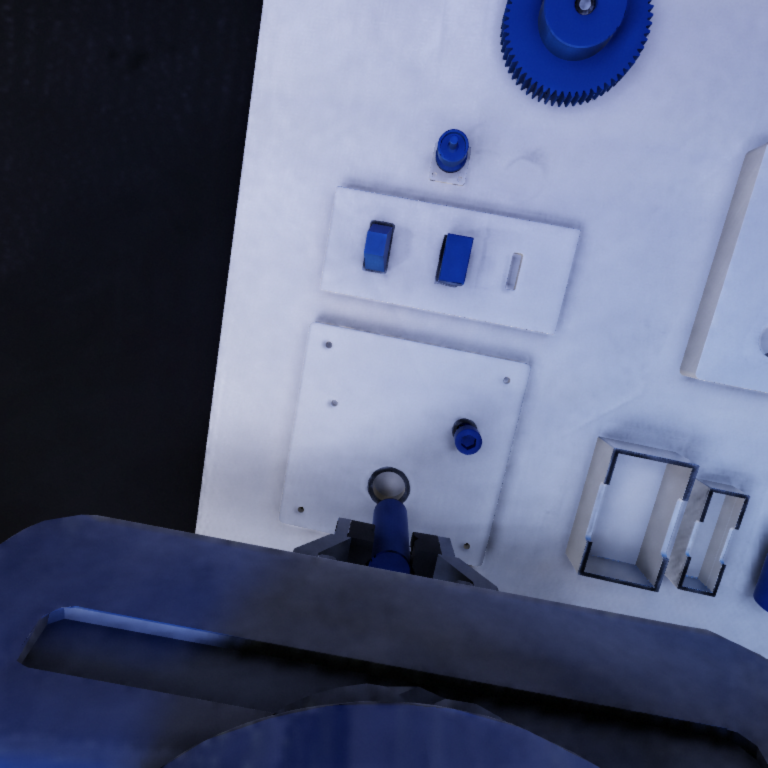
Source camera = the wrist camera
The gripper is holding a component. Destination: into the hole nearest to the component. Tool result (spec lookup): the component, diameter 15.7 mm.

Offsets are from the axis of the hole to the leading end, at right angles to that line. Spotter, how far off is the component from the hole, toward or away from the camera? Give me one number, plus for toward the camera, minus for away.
-1.5 mm
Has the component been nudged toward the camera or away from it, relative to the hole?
Away from it
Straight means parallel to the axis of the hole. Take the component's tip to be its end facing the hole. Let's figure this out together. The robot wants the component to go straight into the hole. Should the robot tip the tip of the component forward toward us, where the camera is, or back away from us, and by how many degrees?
Forward toward us, 2 degrees.
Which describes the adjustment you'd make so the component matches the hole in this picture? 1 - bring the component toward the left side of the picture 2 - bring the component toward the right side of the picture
1
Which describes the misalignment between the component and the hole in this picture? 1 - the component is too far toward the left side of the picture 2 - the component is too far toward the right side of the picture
2
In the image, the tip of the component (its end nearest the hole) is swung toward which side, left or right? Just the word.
left
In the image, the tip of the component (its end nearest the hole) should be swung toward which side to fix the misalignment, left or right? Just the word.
right
